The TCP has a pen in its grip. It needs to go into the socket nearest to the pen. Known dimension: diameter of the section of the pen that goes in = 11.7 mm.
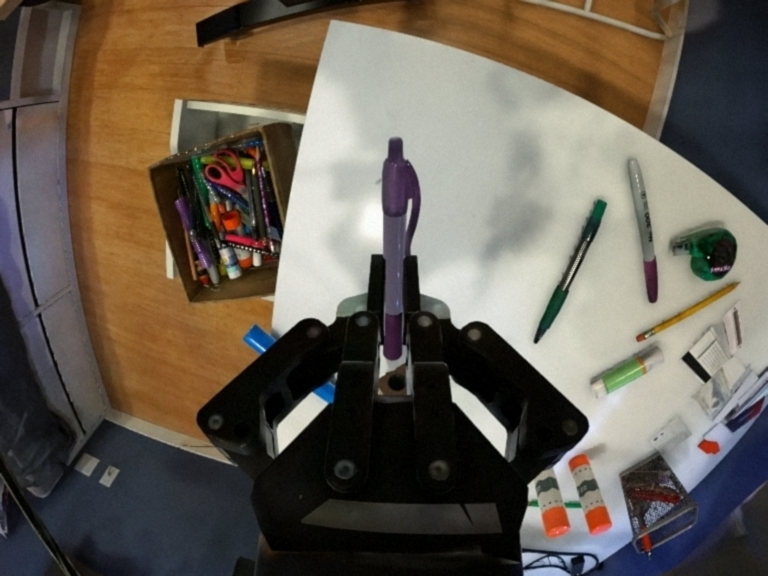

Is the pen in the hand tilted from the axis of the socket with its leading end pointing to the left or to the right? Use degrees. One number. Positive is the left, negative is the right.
8
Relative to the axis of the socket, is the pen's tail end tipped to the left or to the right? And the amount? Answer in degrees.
8° right
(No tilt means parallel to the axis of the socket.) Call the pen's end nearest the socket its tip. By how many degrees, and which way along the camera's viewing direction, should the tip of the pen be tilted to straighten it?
8° away from the camera
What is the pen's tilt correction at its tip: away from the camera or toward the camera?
The tip needs 8° away from the camera.
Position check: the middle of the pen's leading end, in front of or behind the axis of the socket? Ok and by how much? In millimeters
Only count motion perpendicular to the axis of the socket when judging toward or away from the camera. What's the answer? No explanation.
2.5 mm in front
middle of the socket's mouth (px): (397, 382)
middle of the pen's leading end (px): (392, 368)
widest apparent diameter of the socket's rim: 18 px
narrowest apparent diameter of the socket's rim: 16 px
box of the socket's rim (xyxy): [388, 374, 405, 390]
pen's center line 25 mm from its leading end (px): (392, 342)
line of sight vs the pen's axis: 36°
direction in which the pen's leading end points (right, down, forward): [0.01, 0.75, 0.67]
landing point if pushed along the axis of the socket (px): (396, 385)
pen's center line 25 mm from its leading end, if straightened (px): (387, 348)
